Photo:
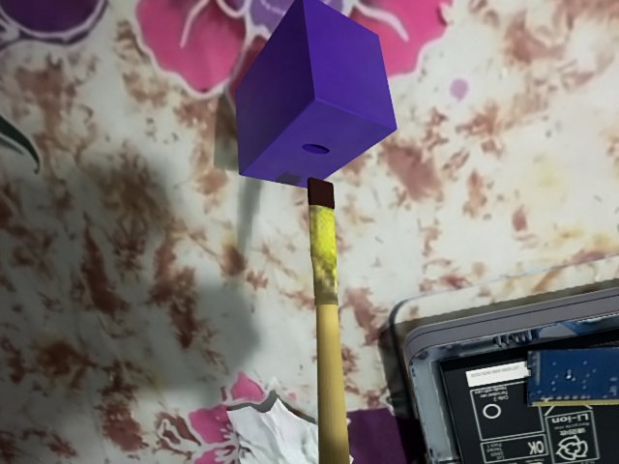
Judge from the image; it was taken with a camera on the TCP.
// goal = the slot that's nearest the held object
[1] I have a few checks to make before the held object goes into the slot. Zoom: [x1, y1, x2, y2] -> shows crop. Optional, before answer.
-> [220, 90, 410, 280]
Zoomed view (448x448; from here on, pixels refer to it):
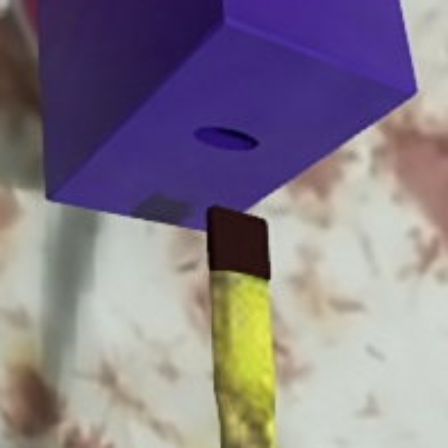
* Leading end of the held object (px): (236, 213)
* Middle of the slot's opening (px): (226, 139)
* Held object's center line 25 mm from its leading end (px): (245, 384)
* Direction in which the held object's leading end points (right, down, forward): [-0.04, -0.95, 0.31]
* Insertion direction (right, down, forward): [-0.10, -0.95, 0.29]
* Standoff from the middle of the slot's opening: 12.8 mm
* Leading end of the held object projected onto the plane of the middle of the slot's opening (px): (226, 133)
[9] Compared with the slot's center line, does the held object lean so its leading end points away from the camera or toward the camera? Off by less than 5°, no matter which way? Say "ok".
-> ok
